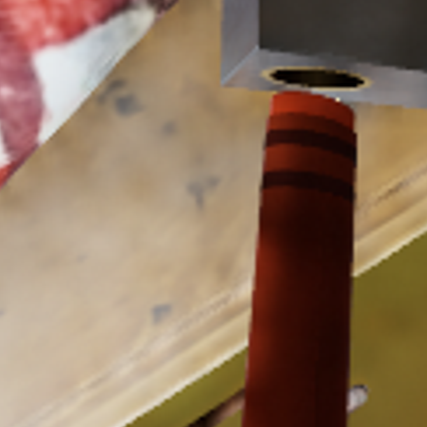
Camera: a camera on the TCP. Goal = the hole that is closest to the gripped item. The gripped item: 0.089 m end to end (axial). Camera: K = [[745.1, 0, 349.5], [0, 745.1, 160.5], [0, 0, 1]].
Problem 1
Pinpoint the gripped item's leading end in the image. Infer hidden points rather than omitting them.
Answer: [313, 104]

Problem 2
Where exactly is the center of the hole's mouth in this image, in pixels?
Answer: [317, 79]

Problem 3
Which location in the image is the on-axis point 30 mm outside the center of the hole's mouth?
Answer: [318, 314]

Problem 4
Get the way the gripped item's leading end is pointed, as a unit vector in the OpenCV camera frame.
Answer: [0.03, -0.92, 0.38]

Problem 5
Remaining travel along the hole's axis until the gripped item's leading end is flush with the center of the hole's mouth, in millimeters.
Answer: 4.2 mm

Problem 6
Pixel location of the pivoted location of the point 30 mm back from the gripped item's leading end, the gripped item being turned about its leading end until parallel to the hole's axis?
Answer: [314, 352]

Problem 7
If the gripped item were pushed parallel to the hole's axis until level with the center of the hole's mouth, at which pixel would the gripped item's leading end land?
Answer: [313, 71]

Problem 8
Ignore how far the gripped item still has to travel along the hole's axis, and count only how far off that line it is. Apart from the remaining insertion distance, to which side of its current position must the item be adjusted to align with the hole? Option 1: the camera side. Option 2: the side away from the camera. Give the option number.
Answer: 2

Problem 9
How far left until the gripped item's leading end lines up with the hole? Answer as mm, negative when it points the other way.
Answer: -0.5

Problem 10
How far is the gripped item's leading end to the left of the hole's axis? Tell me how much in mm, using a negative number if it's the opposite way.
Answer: 0.5

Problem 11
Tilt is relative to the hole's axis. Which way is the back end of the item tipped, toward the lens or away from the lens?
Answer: Toward the lens

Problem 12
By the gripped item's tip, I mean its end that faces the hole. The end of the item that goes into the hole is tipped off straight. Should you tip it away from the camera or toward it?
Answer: toward

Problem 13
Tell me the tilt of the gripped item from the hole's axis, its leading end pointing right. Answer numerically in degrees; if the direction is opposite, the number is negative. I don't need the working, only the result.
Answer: 3

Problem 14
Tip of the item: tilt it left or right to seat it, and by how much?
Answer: Left by 3°
